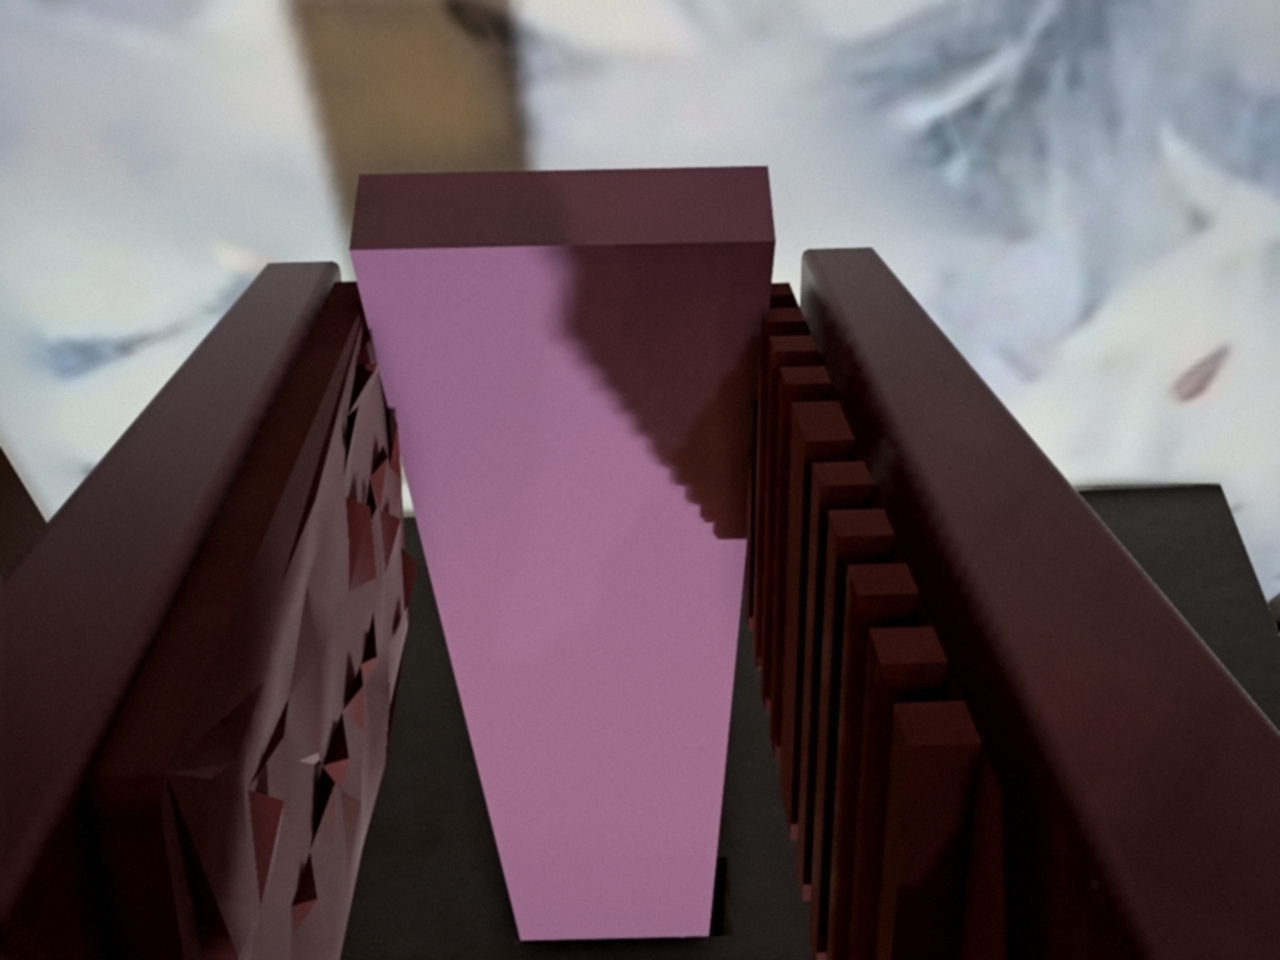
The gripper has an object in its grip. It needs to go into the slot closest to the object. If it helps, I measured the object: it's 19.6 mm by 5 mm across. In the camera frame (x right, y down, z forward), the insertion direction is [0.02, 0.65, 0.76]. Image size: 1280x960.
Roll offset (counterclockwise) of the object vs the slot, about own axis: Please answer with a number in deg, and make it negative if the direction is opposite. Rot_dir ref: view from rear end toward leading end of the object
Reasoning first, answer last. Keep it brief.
Across its leading end, its midline runs from (521, 916) to (707, 912)
Matched to the slot, that would run from (521, 918) to (707, 910)
So it's rolled about 1° clockwise
=> -1
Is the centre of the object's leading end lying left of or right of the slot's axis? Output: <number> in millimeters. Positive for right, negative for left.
-1.0
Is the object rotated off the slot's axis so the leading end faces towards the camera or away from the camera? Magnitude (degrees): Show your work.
Leading end at (614, 914)
50 mm back along its center line: (599, 702)
If it were straight, that would be at (595, 650)
The difference has a component of 50.5 px towards the camera
At about 10.95 px/mm, that's 50.5 / 10.95 = 4.6 mm
Its rear end leans asin(4.6 / 50) = 5° that way, so its leading end points away from the camera
=> Away, 5°
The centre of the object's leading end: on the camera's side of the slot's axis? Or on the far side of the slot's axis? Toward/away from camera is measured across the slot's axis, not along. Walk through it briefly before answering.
Leading end at (614, 914), slot at (622, 899)
Gap along the axis ≈ 5.4 mm
Pushed straight in, it lands at (616, 935)
Its miss has a component of 34.5 px towards the camera
Scale that way ≈ 8.8 px/mm
Offset = 34.5 / 8.8 = 3.9 mm
=> Camera's side
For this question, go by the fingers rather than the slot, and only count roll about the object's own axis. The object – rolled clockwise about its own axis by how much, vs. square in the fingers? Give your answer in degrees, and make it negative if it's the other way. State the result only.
1
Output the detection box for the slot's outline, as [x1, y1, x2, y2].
[514, 856, 733, 944]
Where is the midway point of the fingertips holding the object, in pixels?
(577, 450)
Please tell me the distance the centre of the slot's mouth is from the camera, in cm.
16.4 cm
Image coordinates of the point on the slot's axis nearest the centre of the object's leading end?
(621, 878)
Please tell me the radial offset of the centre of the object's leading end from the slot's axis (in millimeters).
4.0 mm
